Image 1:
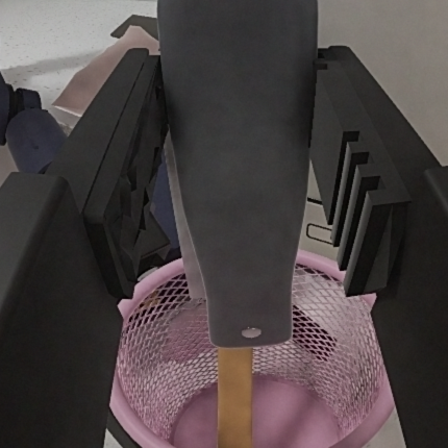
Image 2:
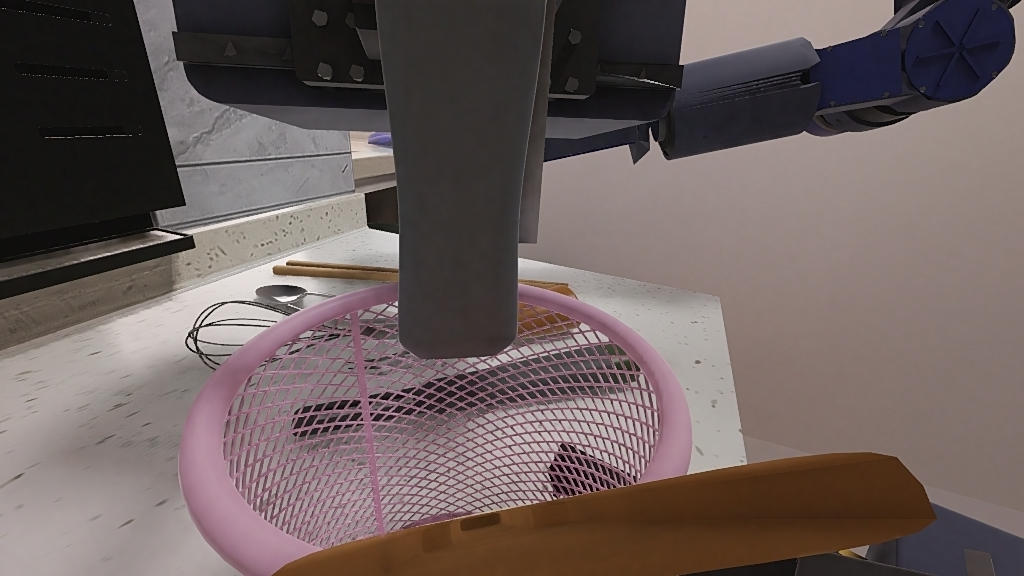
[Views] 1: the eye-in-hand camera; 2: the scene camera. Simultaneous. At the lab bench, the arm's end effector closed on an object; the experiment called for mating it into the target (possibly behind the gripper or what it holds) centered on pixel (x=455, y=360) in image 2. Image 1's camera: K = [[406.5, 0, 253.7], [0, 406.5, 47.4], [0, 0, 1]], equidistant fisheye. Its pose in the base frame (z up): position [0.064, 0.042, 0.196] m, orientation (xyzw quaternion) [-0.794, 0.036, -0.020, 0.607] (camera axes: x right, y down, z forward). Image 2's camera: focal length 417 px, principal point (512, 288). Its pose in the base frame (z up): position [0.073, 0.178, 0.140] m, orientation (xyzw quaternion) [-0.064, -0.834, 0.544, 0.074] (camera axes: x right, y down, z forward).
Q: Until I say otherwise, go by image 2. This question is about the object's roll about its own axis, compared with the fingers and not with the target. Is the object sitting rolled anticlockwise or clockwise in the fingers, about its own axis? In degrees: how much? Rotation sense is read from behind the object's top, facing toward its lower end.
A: anticlockwise, 1°
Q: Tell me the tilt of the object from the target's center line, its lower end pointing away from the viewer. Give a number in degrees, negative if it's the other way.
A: -3
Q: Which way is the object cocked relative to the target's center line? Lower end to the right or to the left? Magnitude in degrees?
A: left, 1°
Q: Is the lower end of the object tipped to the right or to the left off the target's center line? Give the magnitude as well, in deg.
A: left, 1°
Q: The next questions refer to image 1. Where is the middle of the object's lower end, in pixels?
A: (250, 337)
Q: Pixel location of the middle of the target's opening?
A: (252, 340)
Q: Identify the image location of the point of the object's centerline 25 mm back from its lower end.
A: (248, 284)
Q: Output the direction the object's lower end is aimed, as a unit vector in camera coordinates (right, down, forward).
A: [0.02, 0.95, 0.31]
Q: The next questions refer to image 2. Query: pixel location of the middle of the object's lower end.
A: (457, 349)
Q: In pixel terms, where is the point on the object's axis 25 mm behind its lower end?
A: (459, 220)
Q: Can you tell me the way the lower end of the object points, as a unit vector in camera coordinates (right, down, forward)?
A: [-0.06, 0.93, 0.35]
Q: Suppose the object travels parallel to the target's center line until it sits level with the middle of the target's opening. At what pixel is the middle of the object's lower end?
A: (457, 358)
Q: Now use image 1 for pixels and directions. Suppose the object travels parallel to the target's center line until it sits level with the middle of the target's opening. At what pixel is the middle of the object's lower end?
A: (251, 341)
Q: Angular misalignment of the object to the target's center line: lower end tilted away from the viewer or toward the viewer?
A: away
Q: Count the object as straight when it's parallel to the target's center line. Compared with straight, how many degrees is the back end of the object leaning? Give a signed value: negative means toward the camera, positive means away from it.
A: -3°
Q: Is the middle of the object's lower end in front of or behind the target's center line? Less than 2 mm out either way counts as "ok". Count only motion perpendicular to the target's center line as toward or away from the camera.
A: ok
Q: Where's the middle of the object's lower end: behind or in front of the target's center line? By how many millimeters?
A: in front, 0.5 mm
